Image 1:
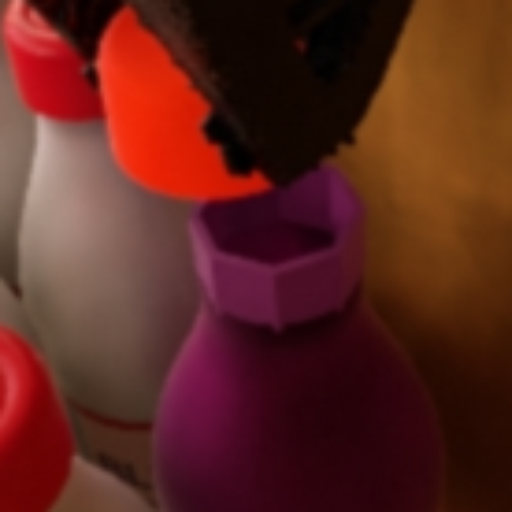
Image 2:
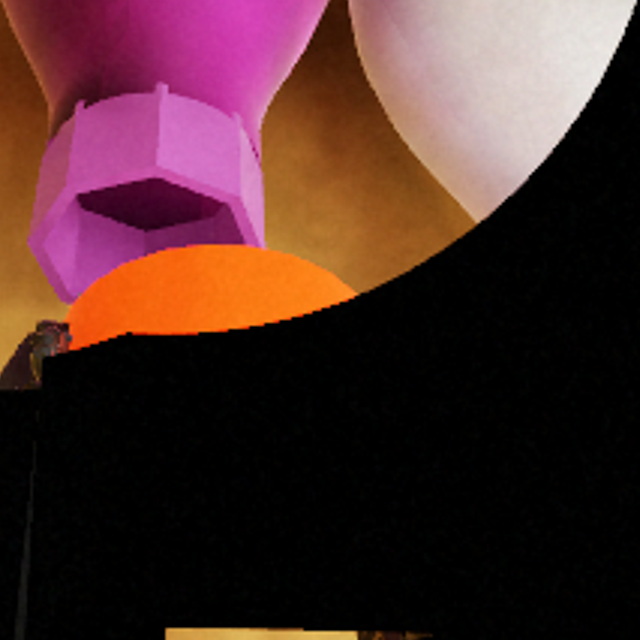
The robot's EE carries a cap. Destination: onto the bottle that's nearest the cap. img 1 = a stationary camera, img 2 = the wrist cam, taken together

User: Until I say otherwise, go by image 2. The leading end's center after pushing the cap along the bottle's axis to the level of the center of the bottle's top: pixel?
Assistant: (218, 240)
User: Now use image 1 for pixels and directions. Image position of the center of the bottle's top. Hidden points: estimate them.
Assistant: (275, 210)
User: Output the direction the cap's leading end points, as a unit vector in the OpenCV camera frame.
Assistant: [0.20, 0.67, 0.71]
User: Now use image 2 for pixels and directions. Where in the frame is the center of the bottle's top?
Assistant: (147, 250)
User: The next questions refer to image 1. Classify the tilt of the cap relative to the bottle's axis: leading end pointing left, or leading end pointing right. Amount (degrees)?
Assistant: 1° left
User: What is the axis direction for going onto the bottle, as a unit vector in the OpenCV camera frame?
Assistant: [0.21, 0.67, 0.71]
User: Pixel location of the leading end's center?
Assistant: (219, 124)
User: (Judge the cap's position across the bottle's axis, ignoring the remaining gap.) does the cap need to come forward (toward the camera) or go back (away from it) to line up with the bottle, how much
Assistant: forward, 4.1 mm
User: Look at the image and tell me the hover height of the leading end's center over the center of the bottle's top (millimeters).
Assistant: 13.4
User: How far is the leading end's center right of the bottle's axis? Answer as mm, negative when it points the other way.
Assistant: -6.4
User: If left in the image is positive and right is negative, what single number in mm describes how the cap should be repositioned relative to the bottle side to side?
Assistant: -6.4 mm
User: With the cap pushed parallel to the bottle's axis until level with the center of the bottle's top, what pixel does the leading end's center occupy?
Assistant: (228, 196)
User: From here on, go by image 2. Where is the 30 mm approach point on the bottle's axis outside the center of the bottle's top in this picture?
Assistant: (129, 535)
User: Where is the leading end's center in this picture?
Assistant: (218, 351)
